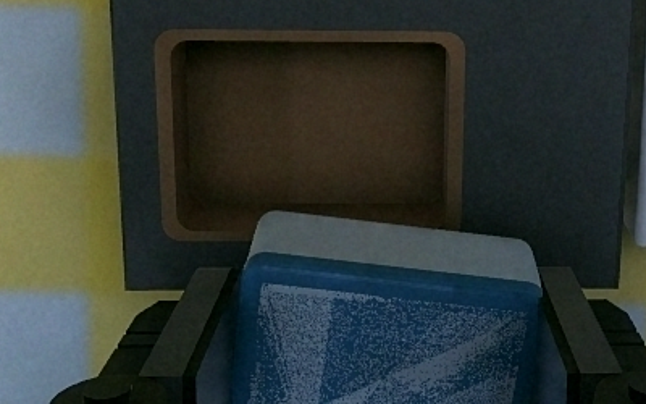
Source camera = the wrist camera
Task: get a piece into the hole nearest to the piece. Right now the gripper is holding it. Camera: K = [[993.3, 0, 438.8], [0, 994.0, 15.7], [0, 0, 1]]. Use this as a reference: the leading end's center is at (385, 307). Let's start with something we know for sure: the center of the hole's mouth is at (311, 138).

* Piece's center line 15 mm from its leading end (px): (384, 362)
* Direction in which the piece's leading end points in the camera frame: [-0.04, -0.25, 0.97]
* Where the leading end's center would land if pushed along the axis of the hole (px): (385, 288)

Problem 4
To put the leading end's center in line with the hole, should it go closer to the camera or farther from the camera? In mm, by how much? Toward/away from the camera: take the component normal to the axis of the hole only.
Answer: Closer, 24.8 mm

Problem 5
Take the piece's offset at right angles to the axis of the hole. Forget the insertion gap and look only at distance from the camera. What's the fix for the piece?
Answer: Move it toward the camera.

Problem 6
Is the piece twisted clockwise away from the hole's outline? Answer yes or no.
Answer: Yes

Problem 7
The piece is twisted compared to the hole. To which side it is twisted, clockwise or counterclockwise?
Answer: Clockwise

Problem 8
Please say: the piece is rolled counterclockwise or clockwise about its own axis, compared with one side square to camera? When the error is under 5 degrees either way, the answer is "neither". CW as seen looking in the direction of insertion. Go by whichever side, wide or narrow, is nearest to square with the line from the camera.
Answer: Clockwise

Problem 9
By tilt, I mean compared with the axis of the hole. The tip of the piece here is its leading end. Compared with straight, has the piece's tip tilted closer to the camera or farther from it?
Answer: Closer to the camera.

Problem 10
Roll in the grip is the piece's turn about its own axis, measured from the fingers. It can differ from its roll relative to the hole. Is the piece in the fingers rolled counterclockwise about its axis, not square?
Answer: No
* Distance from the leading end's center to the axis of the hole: 28.6 mm
